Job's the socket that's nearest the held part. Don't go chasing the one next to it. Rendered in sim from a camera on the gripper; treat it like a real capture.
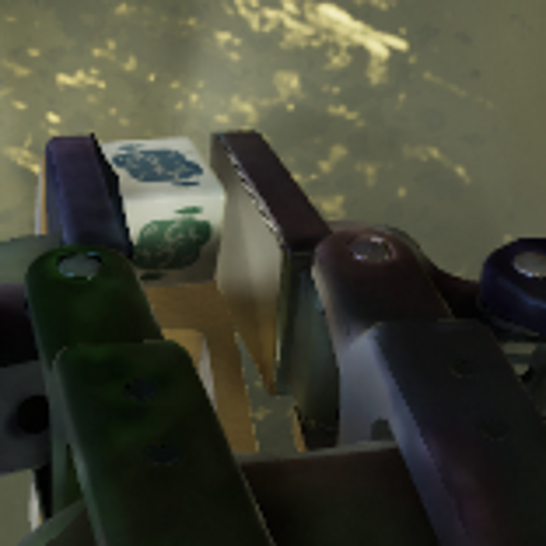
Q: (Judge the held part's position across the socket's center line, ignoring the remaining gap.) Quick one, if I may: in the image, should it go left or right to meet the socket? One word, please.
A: right
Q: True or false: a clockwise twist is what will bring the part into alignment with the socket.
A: True
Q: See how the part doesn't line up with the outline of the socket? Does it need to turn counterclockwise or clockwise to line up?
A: clockwise
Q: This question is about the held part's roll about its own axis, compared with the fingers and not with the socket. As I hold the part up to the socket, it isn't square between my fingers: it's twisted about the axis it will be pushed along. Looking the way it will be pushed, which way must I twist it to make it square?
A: Clockwise
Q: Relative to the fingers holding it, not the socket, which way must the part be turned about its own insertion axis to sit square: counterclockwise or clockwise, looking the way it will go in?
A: Clockwise
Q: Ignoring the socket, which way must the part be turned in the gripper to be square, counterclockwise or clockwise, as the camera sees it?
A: It must be turned clockwise in the gripper.
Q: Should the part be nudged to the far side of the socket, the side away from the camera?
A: No
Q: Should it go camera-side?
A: Yes.
